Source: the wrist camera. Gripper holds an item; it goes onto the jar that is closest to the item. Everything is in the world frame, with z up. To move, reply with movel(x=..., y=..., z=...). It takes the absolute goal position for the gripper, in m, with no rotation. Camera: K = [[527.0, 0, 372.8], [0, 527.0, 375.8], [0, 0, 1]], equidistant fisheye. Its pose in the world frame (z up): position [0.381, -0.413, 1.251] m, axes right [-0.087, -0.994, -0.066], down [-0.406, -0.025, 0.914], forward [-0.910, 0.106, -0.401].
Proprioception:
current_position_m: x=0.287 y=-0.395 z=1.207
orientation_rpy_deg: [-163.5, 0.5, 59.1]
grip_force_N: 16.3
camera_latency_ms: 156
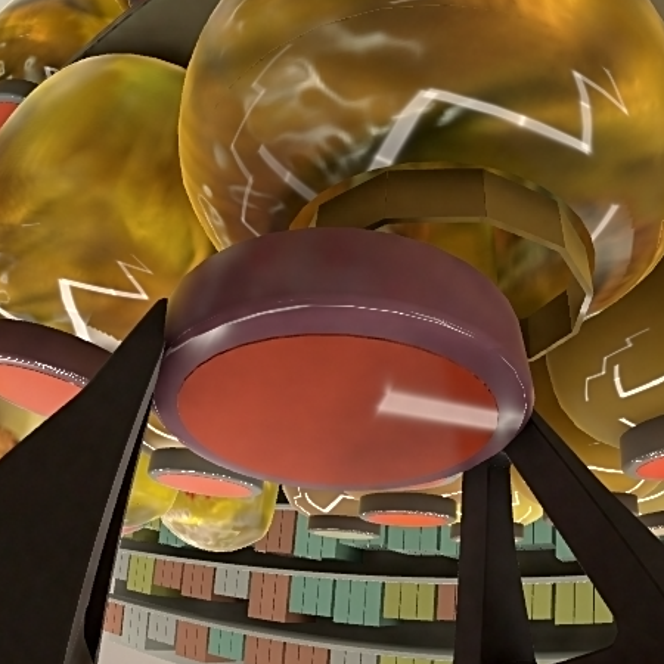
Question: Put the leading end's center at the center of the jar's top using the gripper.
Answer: movel(x=0.287, y=-0.415, z=1.195)
